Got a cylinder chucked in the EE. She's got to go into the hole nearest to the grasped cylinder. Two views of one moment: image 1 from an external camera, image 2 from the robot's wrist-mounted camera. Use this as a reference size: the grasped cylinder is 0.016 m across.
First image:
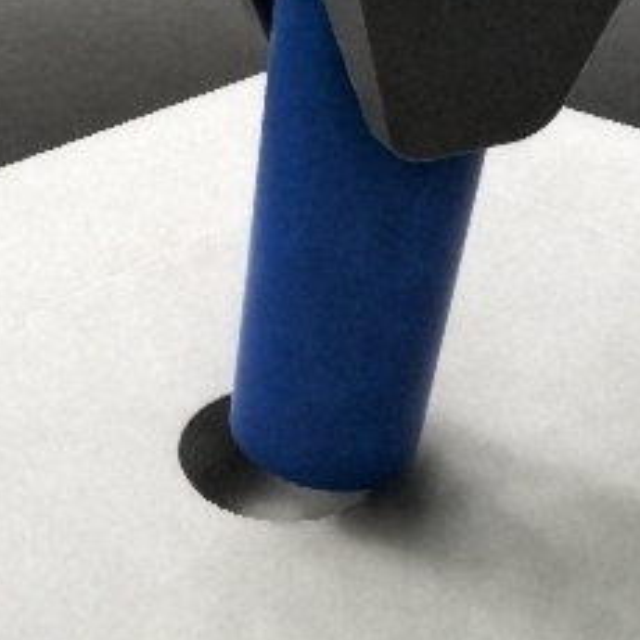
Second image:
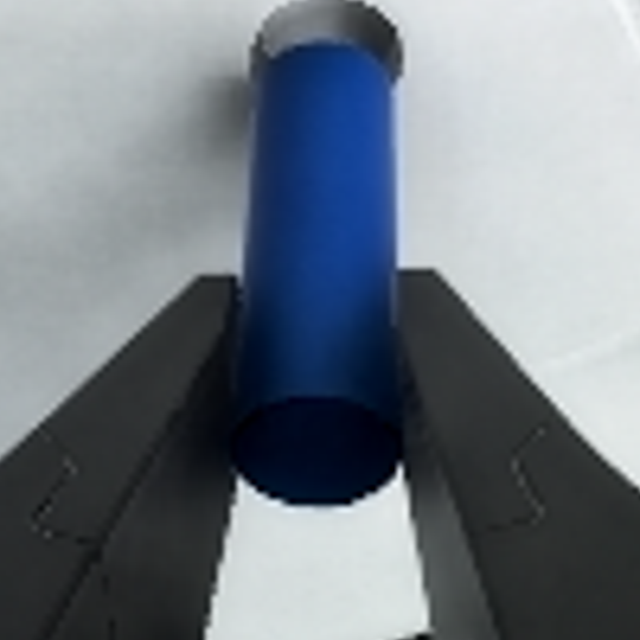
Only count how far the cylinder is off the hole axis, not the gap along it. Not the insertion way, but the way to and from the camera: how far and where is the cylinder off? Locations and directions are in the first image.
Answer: 1.1 mm too far from the camera
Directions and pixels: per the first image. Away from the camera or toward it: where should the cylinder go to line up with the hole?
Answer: Toward it
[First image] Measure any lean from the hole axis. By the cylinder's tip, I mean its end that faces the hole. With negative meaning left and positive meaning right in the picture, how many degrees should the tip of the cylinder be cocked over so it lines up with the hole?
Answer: 5°
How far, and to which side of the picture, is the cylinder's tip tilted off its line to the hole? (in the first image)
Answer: 5° to the left
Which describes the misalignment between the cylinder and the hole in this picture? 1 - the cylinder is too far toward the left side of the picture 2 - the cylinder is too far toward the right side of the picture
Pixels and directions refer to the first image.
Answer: 2
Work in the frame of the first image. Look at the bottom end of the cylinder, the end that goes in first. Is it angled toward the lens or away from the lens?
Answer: toward
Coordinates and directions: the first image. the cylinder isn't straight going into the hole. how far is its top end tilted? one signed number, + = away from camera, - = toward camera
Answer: +2°
